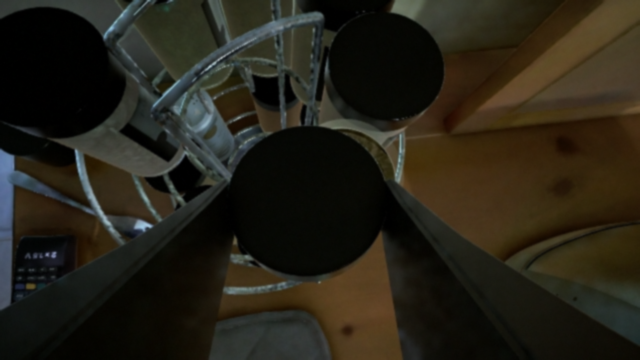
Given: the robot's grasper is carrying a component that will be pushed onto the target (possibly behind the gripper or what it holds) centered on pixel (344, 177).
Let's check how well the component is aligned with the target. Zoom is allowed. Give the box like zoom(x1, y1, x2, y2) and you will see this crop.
zoom(80, 0, 430, 350)
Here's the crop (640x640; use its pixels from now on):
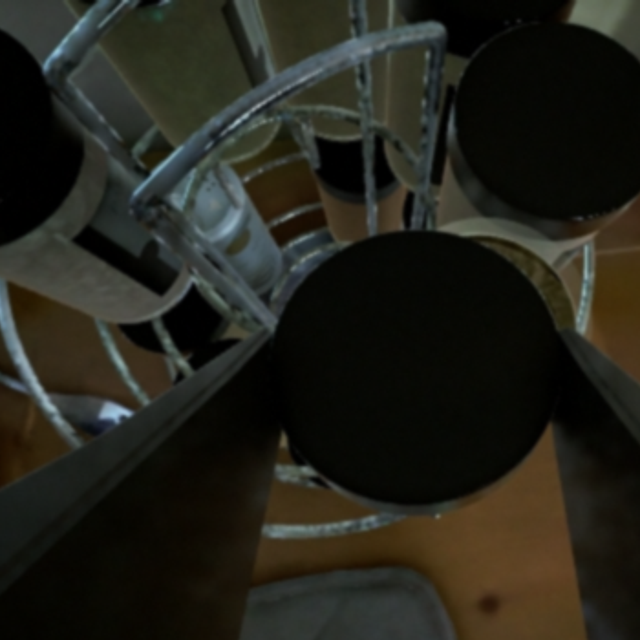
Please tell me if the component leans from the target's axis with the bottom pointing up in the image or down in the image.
down
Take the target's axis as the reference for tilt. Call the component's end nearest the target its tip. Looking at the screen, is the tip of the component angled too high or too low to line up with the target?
Too low
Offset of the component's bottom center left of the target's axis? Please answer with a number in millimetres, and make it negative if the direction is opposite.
14.0
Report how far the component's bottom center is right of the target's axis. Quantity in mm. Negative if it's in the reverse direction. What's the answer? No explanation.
-14.0
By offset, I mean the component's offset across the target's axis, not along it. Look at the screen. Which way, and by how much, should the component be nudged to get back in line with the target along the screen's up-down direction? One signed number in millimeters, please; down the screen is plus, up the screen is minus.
-12.9 mm
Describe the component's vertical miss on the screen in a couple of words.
Too far down
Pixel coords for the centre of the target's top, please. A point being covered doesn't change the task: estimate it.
(483, 325)
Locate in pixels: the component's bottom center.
(417, 379)
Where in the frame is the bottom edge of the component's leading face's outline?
(415, 516)
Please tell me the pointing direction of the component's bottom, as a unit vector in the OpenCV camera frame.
[0.00, 0.41, 0.91]
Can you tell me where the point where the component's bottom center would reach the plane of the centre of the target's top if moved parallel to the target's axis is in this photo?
(413, 387)
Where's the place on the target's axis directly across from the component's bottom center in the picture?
(497, 307)
